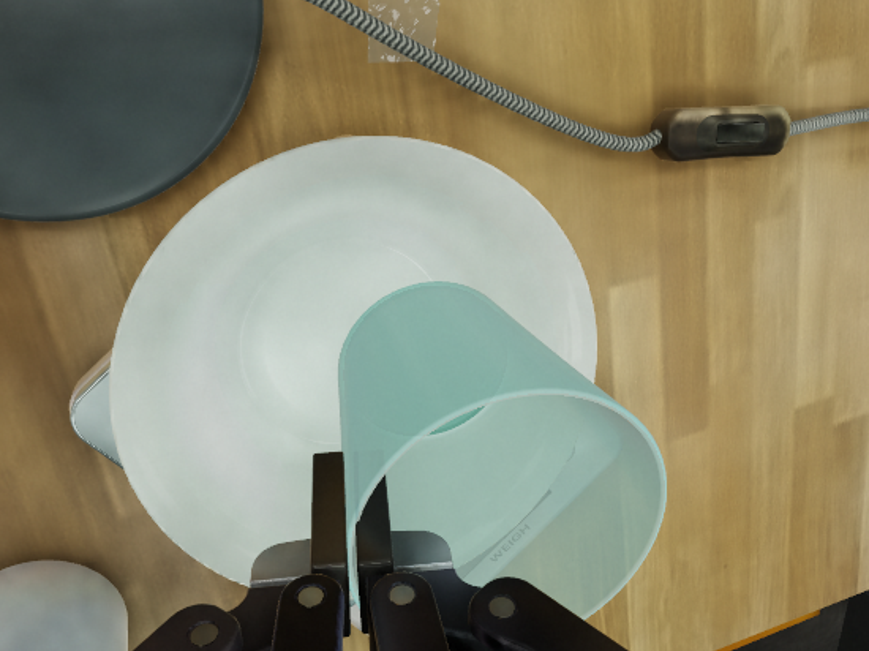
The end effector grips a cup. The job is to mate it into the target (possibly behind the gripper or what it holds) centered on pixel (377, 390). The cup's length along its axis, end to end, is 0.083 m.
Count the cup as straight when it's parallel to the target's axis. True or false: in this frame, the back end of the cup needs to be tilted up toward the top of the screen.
True

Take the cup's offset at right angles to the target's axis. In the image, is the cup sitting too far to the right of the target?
Yes

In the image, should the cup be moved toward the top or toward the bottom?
Bottom

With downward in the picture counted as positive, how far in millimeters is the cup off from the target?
-9 mm

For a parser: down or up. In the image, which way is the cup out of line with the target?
up

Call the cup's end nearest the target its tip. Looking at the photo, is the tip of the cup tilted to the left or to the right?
To the right.
